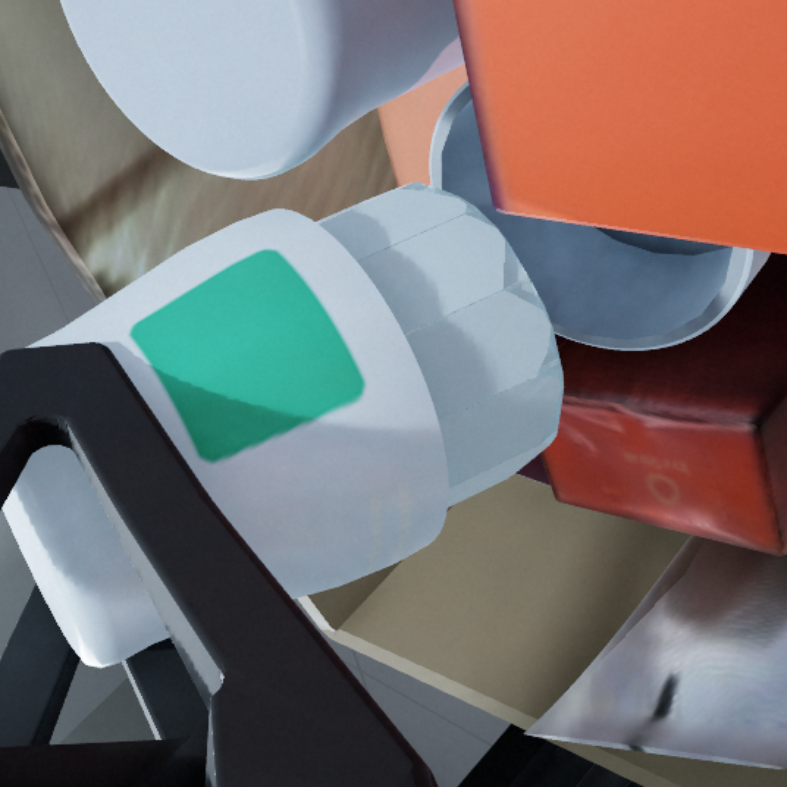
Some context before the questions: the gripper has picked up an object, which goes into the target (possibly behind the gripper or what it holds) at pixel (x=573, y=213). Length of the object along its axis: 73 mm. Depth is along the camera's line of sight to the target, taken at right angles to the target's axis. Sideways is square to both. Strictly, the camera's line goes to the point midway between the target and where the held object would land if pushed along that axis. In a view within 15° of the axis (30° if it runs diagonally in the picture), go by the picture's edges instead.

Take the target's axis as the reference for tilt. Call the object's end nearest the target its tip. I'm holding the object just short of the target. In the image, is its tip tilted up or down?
Down
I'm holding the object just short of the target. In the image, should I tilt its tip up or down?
Up
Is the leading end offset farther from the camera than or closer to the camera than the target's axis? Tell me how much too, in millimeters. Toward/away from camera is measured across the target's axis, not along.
3 mm farther
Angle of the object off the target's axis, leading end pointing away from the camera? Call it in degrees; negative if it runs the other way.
-8
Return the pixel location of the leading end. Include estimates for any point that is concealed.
(457, 326)
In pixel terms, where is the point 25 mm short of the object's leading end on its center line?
(313, 392)
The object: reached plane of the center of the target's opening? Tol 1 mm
No
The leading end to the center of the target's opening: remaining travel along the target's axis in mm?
28 mm
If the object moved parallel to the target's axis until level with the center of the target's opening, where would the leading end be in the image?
(564, 224)
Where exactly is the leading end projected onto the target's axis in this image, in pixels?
(464, 316)
